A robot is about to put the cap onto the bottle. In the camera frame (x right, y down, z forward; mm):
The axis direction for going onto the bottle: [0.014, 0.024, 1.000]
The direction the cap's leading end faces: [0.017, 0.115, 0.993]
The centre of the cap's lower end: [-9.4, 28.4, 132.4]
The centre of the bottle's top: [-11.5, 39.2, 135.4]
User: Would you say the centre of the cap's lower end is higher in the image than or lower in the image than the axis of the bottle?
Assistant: Higher

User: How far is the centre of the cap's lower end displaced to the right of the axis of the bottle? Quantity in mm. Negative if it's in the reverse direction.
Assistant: 2.2

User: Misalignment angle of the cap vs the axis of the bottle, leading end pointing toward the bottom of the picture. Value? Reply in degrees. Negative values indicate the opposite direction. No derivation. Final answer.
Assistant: 5

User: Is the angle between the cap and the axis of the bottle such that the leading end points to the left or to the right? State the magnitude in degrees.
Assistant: 0 degrees
